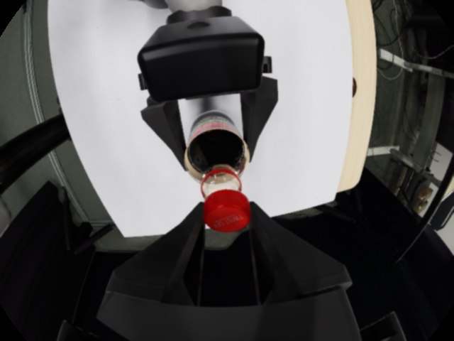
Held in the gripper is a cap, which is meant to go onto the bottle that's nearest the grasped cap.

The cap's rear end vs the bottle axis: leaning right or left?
left
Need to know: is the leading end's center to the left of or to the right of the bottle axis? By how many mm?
1.9 mm right
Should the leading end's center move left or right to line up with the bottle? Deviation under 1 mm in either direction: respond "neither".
left
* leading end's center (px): (226, 205)
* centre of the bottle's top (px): (222, 199)
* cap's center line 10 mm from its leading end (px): (227, 217)
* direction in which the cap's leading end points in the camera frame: [-0.02, -0.61, 0.79]
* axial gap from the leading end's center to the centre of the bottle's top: 6.6 mm
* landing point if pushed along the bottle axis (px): (225, 198)
